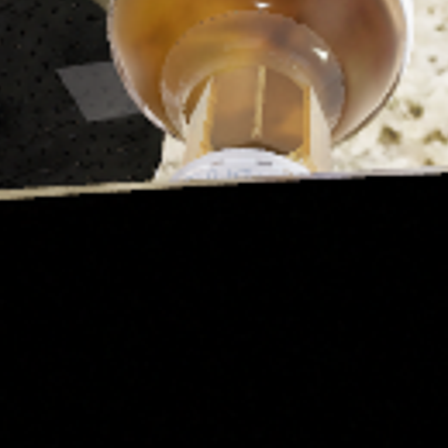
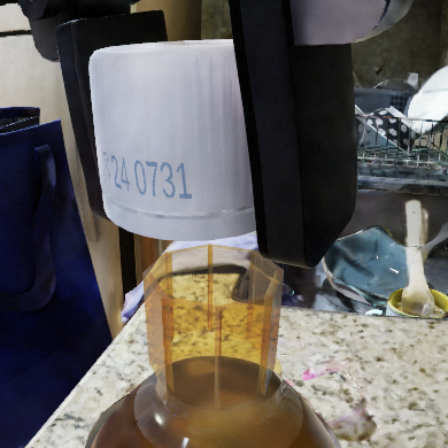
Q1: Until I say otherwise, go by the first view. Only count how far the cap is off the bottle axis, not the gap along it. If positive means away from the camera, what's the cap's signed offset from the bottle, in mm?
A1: -5 mm
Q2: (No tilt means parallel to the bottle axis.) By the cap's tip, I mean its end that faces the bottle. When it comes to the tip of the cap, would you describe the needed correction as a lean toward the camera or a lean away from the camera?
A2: Toward
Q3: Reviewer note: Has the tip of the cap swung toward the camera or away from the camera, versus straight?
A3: The tip has swung 4° away from the camera.
